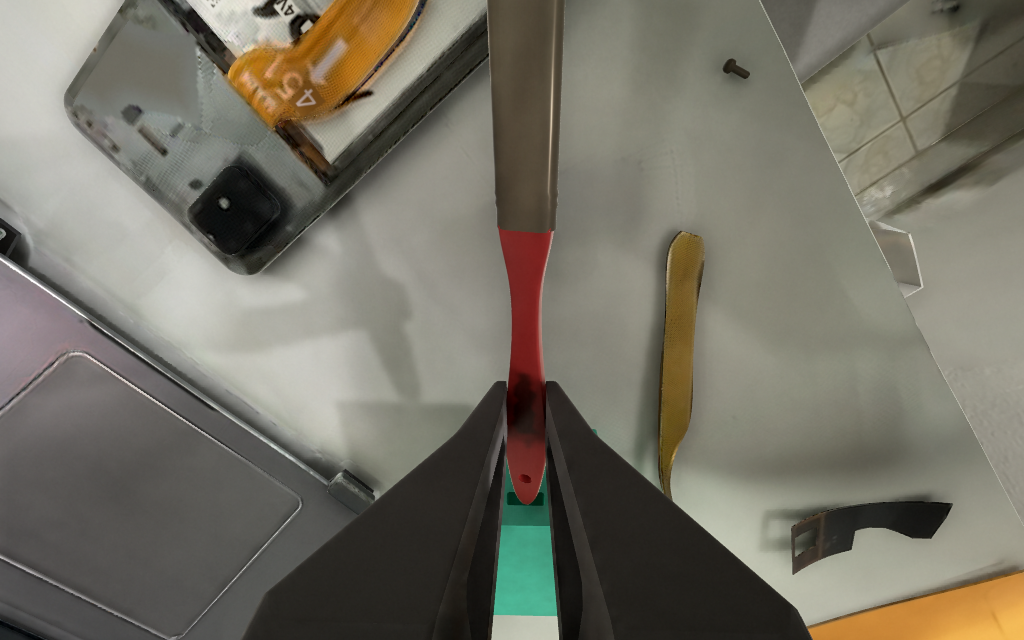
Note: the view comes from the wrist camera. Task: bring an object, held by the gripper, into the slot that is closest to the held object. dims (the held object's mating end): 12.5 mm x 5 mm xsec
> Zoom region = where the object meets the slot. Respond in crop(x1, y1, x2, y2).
crop(470, 370, 630, 530)
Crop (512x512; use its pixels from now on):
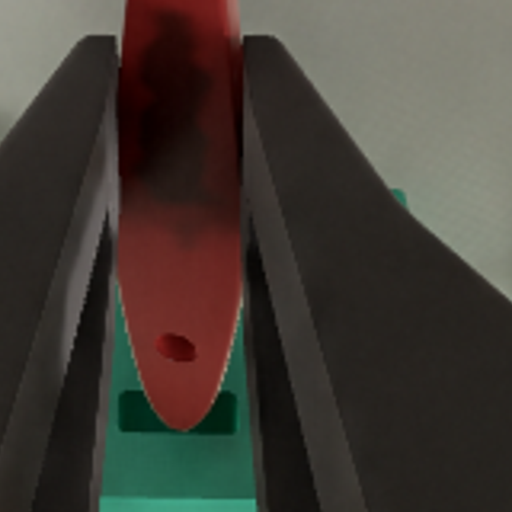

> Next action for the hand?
Swing the object's rear end 8 deg further from the camera, pivoting on its leading end. Roll it 14 deg anticlockwise, as seen from its rear end. Move the object 2.2 mm further from the camera. Then slide it straight in.

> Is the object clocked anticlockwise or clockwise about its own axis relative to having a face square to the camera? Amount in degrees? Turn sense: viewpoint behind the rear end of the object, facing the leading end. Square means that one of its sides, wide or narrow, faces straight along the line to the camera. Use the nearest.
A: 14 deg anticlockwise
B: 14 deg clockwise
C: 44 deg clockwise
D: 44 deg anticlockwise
B

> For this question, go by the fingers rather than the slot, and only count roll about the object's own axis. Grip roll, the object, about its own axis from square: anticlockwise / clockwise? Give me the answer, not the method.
Clockwise
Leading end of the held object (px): x=182, y=412
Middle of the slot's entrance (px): x=177, y=411
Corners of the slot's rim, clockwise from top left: x=118, y=389, x=237, y=391, x=239, y=434, x=116, y=432
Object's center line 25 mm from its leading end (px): x=181, y=258
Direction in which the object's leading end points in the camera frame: [0.02, 0.83, 0.55]
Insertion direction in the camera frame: [0.01, 0.90, 0.43]
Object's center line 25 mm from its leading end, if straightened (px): x=183, y=229
